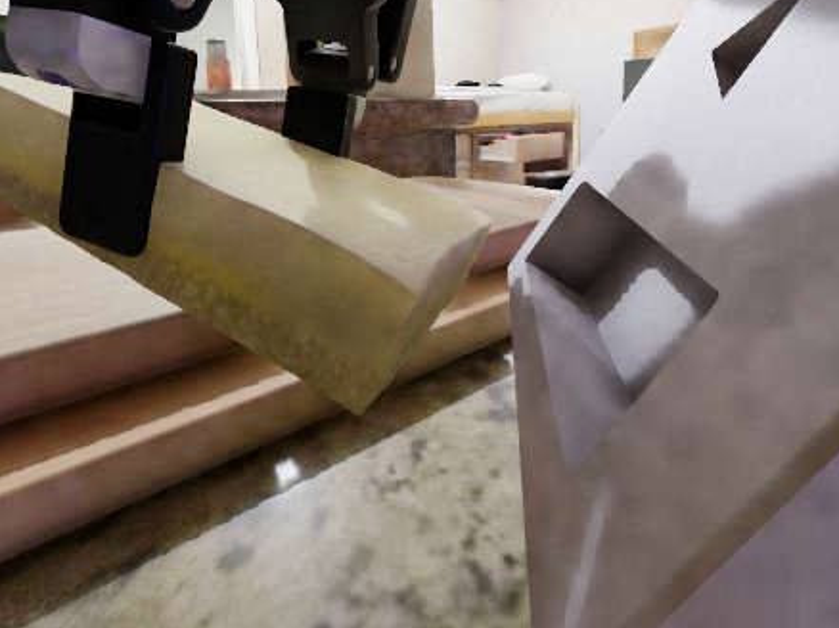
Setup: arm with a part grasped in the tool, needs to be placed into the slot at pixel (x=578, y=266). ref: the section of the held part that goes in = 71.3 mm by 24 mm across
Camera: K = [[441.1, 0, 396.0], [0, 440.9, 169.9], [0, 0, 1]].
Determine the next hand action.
Swing the part's back end 10° up in the image and 13° closer to the camera, pivoting on its leading end. Shift the part 16.4 mm up in the image and 13.6 mm closer to the camera. Then guide it straight in.

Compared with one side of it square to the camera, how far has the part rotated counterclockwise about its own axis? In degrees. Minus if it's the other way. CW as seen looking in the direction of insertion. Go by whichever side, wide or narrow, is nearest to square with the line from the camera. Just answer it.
-20
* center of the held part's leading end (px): x=454, y=288
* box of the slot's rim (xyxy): [524, 178, 731, 481]
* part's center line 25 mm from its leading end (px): x=352, y=240
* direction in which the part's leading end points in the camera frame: [0.88, 0.34, -0.32]
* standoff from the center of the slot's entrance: 14.5 mm
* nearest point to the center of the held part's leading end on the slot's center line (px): x=507, y=221
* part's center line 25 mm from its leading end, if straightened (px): x=355, y=222
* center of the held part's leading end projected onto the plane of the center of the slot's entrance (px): x=514, y=328
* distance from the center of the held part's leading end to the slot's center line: 21.3 mm
